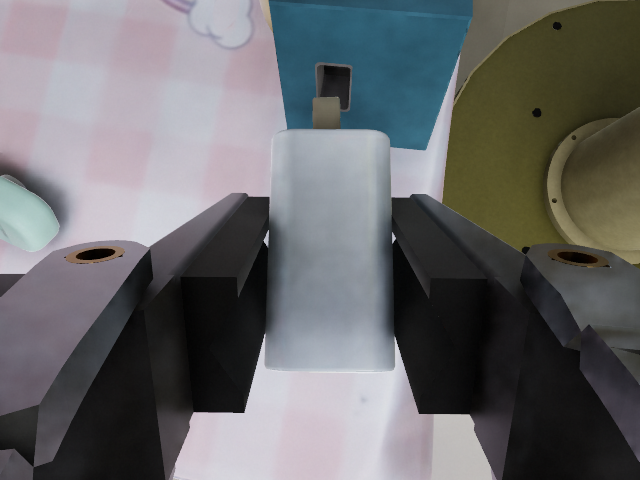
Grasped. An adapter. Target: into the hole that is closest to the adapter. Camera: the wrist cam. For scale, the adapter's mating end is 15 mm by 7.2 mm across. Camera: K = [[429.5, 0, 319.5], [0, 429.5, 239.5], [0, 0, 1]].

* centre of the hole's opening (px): (333, 88)
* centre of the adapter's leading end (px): (327, 109)
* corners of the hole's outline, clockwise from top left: (316, 64), (350, 67), (348, 110), (318, 107)
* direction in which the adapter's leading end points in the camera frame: [0.01, -0.98, 0.18]
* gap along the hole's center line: 12 mm
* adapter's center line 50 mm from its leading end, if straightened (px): (297, 289)
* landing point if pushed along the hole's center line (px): (333, 74)
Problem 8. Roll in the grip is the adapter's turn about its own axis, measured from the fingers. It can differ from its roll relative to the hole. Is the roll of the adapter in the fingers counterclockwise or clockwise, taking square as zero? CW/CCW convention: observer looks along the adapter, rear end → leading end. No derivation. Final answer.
counterclockwise
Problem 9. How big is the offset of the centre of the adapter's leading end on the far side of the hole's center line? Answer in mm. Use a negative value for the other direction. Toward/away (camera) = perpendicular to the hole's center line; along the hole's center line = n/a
-5
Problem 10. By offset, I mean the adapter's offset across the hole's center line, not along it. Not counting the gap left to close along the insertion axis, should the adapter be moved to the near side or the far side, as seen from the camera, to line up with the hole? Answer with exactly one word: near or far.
far
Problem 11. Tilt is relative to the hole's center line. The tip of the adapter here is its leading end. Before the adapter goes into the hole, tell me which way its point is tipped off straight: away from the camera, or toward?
Toward
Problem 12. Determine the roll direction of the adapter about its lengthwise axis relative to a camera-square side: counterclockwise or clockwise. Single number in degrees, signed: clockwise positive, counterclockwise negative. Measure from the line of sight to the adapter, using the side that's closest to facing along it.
-2
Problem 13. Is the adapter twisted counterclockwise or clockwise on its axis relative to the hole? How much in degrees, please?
counterclockwise, 1°
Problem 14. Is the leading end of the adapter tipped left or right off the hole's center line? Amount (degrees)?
left, 8°
